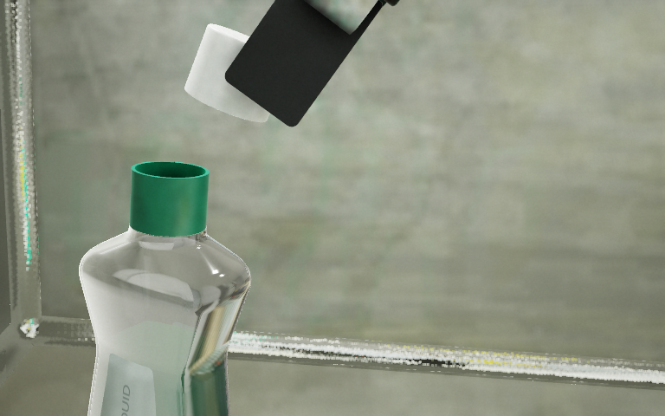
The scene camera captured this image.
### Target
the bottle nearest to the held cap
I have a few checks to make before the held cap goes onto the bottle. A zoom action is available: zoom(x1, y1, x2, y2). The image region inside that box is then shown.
zoom(10, 0, 330, 320)
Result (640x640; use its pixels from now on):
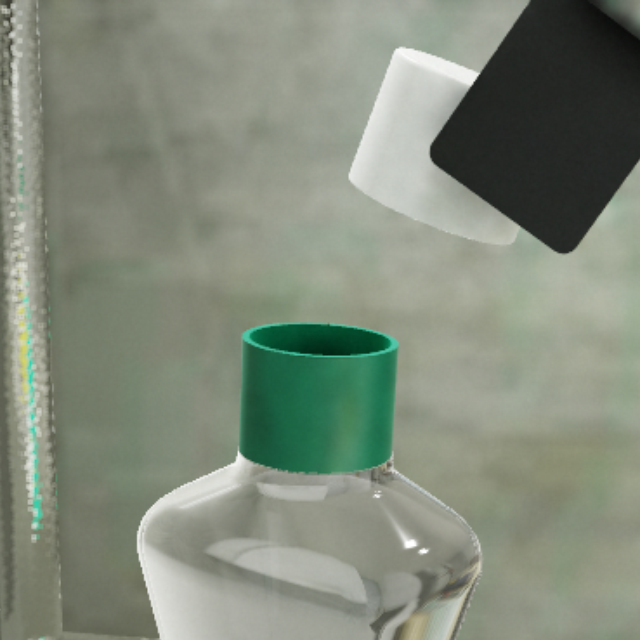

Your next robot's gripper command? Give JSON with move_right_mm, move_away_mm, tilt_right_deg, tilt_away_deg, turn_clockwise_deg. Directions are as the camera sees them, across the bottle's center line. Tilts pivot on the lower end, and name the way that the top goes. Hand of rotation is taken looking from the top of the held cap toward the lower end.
{"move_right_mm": -13.6, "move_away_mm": -4.3, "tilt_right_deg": -17, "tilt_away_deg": 4, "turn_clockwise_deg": 0}

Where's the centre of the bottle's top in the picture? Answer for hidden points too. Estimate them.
(321, 339)

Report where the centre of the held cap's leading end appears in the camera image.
(432, 209)

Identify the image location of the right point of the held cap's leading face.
(513, 240)

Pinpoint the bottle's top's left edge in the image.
(241, 334)

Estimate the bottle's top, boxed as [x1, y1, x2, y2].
[241, 322, 398, 357]

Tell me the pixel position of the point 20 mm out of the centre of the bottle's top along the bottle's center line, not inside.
(327, 187)

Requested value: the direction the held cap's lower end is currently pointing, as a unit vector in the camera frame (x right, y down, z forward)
[-0.39, 0.89, 0.25]

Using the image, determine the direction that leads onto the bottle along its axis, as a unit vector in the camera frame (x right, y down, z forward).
[-0.10, 0.96, 0.26]

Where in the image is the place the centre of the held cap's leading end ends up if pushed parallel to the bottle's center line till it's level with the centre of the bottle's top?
(424, 338)
